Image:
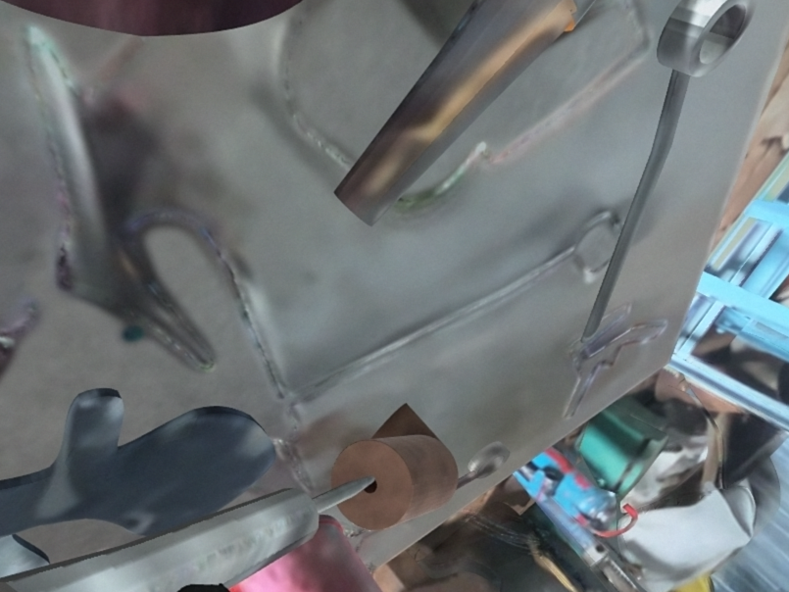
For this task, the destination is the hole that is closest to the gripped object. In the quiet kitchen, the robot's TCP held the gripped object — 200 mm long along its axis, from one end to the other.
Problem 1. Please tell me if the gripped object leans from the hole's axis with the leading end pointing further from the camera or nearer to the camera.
Further
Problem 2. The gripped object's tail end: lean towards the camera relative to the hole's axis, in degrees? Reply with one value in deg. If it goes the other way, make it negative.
4
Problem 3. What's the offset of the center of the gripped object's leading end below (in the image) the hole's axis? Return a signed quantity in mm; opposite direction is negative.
-2.5
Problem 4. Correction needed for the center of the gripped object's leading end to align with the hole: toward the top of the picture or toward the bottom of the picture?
Down
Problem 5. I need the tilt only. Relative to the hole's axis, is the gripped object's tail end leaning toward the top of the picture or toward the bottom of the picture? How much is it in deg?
Down, 5°
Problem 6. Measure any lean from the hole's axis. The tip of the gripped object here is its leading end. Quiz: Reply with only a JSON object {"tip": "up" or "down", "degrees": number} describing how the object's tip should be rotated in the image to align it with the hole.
{"tip": "down", "degrees": 5}
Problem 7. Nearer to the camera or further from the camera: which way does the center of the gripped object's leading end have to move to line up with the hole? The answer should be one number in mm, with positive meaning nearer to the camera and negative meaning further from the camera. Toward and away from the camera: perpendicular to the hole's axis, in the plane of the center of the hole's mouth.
-2.9
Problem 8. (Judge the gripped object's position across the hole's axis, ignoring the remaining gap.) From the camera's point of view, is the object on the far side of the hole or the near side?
The near side
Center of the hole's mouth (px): (369, 485)
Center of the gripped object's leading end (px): (371, 478)
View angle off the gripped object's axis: 24°
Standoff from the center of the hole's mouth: 1.9 mm
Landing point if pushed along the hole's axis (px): (373, 478)
